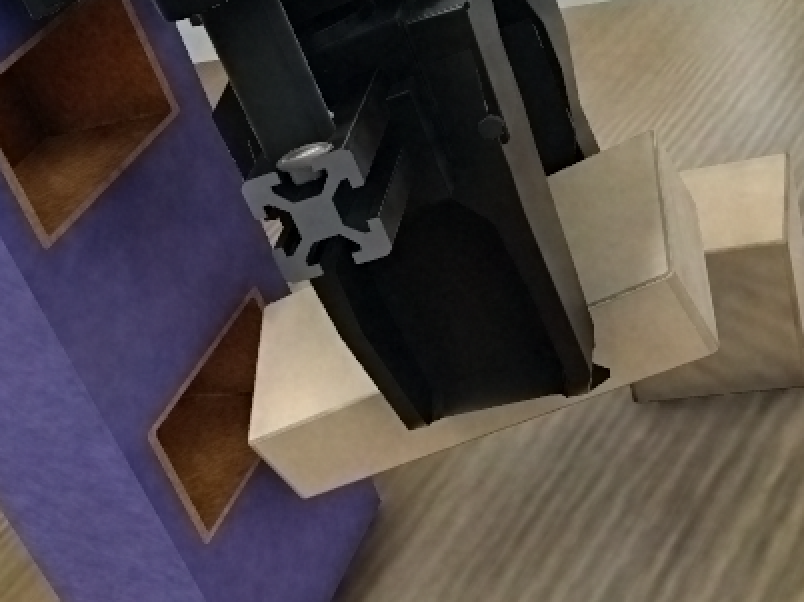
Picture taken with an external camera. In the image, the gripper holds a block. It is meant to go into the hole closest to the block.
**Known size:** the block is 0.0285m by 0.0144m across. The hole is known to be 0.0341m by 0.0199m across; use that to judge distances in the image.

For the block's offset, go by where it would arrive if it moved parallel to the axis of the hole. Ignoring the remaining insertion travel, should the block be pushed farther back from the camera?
Yes.

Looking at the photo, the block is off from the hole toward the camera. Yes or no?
Yes

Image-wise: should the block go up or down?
Down

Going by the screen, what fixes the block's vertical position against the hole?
Bring it lower

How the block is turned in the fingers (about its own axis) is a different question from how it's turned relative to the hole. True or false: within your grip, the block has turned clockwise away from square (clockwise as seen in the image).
False

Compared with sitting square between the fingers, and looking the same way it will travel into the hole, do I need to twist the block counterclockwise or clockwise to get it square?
clockwise

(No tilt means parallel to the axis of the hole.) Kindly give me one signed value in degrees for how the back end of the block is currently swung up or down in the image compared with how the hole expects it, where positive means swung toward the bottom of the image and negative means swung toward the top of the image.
-17.6°

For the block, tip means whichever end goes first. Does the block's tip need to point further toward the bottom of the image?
No

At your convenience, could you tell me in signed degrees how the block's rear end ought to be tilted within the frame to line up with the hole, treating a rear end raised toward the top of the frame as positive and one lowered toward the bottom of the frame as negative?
-17.6°

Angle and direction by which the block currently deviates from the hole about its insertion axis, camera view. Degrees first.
12.2° counterclockwise

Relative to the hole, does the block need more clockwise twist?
Yes.

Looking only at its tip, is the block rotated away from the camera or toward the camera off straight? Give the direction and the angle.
Toward the camera, 2.8°

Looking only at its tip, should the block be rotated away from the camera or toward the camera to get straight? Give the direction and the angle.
Away from the camera, 2.8°
